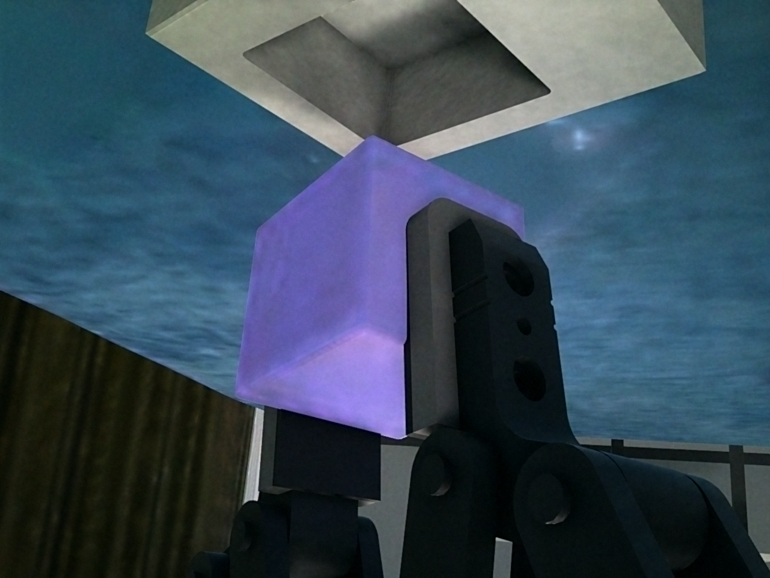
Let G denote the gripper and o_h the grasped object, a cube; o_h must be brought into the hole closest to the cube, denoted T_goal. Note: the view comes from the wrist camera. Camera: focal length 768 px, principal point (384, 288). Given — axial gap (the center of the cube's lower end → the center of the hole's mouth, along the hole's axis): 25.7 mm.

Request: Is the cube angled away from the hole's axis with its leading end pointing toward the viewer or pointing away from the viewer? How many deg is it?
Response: Away, 10°
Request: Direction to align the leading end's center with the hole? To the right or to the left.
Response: Left
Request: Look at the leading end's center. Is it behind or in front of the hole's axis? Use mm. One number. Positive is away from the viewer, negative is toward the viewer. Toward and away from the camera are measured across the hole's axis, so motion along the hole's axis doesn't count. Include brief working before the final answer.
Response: Leading end at (385, 217), hole at (396, 74)
Gap along the axis ≈ 25.7 mm
Pushed straight in, it lands at (397, 101)
Its miss has a component of 26.5 px away from the viewer
Scale that way ≈ 2.92 px/mm
Offset = 26.5 / 2.92 = 9.1 mm
So: 9.1
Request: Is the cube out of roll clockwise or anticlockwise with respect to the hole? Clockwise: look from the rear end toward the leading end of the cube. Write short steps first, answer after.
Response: Across its leading end, its midline runs from (304, 183) to (457, 248)
Matched to the hole, that would run from (319, 172) to (441, 256)
So it's rolled about 14° anticlockwise
So: Anticlockwise
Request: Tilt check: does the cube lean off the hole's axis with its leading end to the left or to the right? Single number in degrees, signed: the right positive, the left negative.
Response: -4
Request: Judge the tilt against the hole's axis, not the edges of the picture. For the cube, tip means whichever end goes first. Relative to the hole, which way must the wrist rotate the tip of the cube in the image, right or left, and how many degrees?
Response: Right, 4 degrees
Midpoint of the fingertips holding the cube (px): (389, 301)
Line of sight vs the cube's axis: 56°
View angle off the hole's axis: 56°
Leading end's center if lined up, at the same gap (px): (384, 196)
